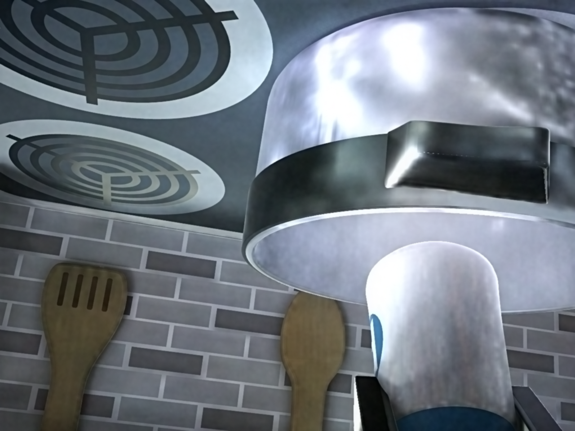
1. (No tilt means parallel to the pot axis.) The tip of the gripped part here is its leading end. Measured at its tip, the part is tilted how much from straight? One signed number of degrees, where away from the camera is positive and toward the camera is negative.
+26°
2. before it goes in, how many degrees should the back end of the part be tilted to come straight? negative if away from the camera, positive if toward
-26°
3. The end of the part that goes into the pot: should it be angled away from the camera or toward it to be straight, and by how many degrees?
Toward the camera, 26°
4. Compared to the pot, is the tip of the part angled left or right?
Left.
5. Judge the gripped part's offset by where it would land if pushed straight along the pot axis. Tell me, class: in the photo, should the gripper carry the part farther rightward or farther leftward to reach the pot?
It should carry it farther rightward.
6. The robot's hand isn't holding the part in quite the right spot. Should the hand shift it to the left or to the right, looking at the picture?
It should shift it to the right.
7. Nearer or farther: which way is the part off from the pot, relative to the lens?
Nearer
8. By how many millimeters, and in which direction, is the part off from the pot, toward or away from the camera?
28.4 mm toward the camera
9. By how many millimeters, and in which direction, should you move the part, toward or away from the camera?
28.4 mm away from the camera
